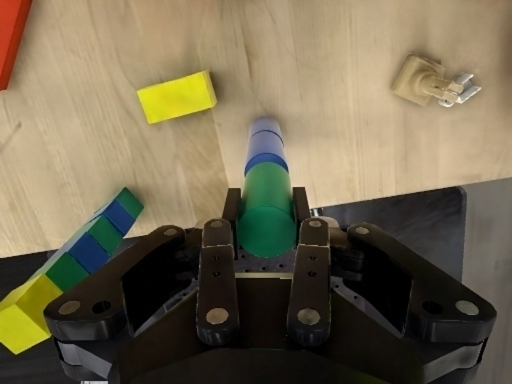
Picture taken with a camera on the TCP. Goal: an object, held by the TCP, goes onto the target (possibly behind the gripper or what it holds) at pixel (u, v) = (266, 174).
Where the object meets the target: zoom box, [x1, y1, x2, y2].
[210, 140, 330, 260]
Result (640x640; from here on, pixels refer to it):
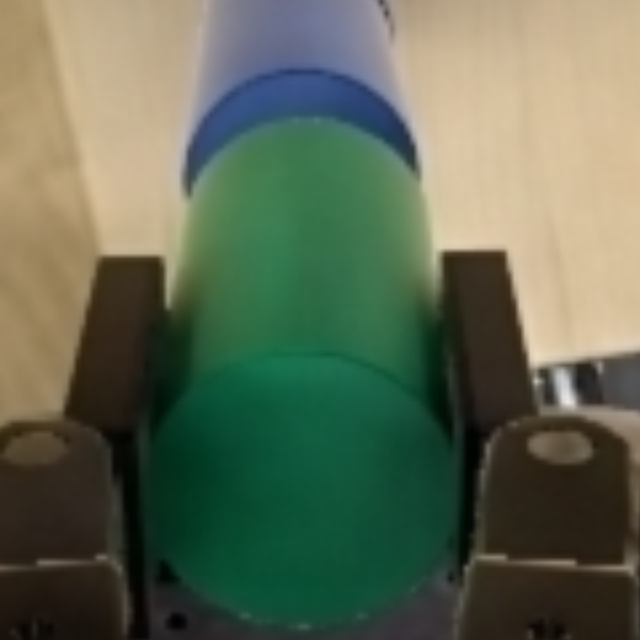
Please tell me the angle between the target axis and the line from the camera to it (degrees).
20°
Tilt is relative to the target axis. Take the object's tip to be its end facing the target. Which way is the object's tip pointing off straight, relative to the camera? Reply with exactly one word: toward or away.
toward
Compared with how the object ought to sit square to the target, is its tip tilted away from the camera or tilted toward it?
Toward it
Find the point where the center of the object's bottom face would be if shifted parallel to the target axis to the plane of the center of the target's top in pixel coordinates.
(305, 201)
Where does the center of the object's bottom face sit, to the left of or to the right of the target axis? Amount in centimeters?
right, 0.03 cm
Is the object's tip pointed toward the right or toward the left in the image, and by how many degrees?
Toward the right, 2°
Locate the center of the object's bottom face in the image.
(306, 232)
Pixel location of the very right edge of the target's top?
(421, 176)
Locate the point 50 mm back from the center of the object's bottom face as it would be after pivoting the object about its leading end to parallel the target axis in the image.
(317, 427)
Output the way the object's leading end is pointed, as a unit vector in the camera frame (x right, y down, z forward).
[0.04, -0.42, 0.91]
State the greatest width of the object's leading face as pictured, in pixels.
247 px
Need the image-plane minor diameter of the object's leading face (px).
225 px
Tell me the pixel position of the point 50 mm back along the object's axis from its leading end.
(302, 441)
